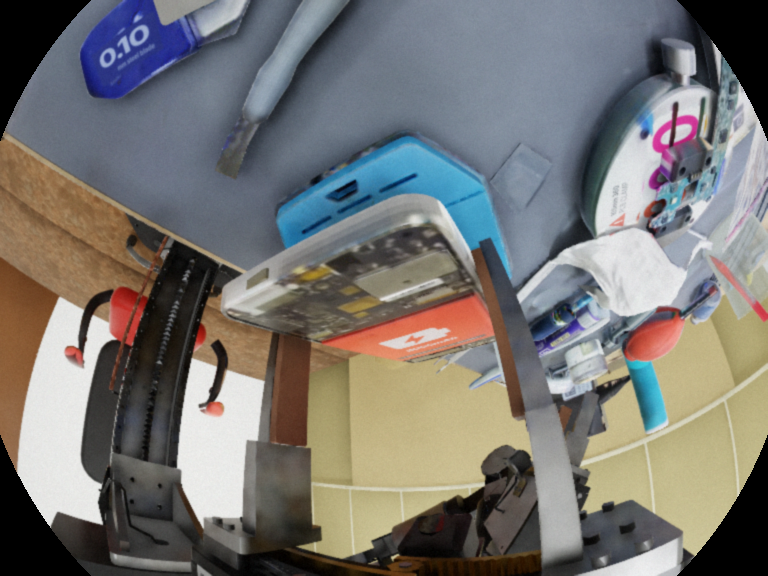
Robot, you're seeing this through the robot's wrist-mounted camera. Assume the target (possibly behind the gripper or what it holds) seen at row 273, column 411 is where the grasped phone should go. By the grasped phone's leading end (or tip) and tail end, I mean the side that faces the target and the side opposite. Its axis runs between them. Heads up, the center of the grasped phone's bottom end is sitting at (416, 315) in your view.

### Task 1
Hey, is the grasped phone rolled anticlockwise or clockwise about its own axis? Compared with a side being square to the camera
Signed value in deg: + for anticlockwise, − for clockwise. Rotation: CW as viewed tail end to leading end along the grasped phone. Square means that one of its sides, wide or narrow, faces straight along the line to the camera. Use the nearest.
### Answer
20
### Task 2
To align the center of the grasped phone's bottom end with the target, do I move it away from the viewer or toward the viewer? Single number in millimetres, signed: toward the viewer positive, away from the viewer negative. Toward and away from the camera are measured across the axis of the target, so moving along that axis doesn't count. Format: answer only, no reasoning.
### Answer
4.5
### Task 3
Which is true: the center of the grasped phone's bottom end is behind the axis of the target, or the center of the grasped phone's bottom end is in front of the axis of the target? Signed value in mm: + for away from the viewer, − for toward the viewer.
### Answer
4.5
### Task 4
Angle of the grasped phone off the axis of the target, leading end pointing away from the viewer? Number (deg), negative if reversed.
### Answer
-10
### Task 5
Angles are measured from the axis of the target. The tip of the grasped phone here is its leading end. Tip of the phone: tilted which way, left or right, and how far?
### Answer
3° to the left
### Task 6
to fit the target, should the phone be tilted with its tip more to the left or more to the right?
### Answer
right
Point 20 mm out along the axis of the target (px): (417, 310)
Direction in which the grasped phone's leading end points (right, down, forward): [-0.14, -0.90, 0.42]
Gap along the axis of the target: 20.2 mm
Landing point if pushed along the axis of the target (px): (411, 279)
